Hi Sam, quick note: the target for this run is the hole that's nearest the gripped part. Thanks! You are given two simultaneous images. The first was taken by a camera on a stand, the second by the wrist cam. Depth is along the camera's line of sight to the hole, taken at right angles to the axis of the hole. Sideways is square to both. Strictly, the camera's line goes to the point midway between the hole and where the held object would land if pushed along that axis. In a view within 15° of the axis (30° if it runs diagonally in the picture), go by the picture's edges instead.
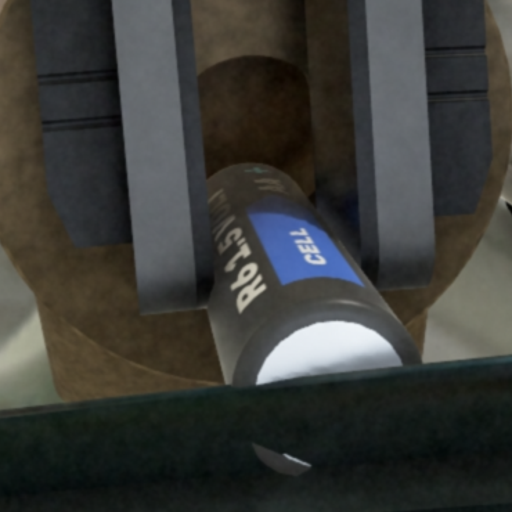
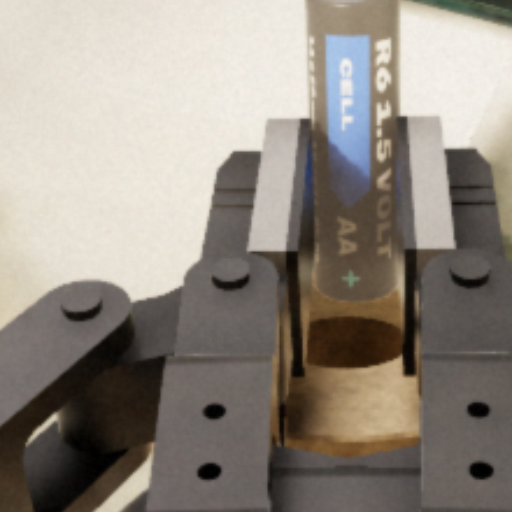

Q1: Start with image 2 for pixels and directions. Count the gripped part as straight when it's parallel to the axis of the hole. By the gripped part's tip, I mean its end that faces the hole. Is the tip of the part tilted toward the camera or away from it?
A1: away
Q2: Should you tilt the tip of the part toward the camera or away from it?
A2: toward
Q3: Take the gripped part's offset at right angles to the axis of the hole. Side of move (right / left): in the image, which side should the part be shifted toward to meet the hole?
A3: Left
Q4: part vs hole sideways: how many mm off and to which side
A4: 2 mm, right
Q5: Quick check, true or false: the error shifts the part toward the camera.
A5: False
